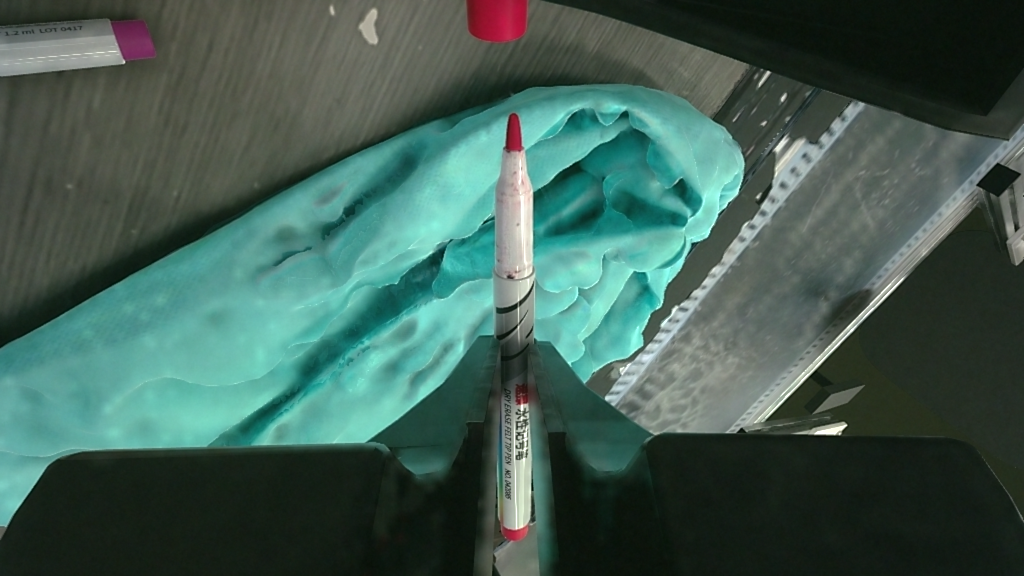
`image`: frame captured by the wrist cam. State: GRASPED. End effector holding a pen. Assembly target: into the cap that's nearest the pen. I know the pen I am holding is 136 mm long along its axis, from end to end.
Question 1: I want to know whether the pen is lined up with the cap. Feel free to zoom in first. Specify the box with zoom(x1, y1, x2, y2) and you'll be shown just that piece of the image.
zoom(340, 0, 690, 350)
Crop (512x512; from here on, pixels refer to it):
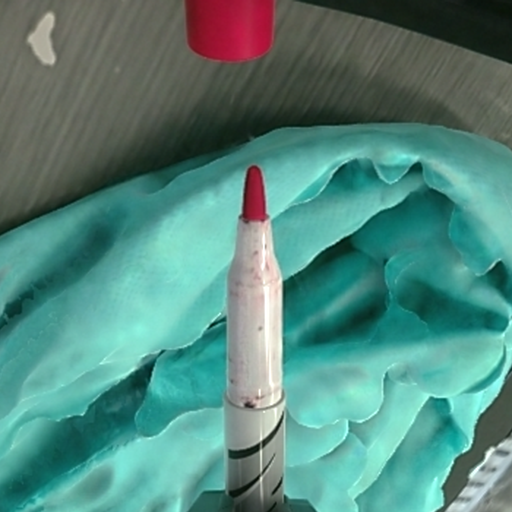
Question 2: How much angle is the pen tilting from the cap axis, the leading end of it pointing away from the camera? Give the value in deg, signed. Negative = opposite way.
15
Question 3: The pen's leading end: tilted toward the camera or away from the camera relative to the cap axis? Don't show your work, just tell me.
Away
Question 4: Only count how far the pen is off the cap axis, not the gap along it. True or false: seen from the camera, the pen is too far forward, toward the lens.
True
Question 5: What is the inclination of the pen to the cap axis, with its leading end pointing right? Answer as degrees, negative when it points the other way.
-1
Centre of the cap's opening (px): (229, 43)
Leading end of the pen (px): (254, 165)
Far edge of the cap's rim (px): (230, 27)
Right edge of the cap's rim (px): (266, 43)
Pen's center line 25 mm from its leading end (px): (254, 331)
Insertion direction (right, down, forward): [0.01, -0.67, -0.74]
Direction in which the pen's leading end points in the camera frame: [0.00, -0.84, -0.54]
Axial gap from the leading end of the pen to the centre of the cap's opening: 14.5 mm
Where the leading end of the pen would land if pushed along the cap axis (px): (256, 58)
